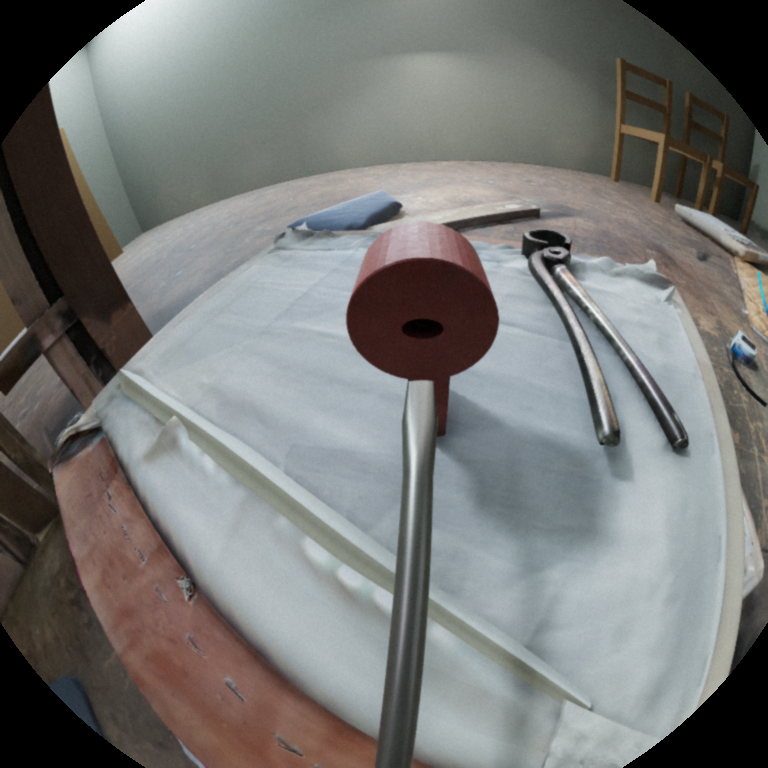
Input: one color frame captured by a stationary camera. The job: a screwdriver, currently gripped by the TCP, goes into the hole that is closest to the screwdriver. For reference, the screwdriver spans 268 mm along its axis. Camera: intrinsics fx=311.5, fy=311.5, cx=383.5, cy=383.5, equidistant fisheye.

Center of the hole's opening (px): x=422, y=329
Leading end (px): x=420, y=381
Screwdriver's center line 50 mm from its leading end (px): x=413, y=559
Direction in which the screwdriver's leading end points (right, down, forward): [0.09, -0.77, 0.63]
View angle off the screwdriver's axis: 50 deg
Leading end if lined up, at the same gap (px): x=422, y=367
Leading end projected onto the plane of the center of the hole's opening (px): x=421, y=342
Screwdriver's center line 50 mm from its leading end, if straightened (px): x=414, y=558

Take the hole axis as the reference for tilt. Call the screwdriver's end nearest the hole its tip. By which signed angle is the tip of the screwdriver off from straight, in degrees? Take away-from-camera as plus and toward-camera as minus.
-2°

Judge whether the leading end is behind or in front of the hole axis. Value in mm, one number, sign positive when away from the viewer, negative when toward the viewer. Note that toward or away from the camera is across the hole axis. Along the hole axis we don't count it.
5.7

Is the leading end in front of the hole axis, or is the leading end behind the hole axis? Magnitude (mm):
Behind, 5.7 mm
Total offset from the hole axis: 5.7 mm
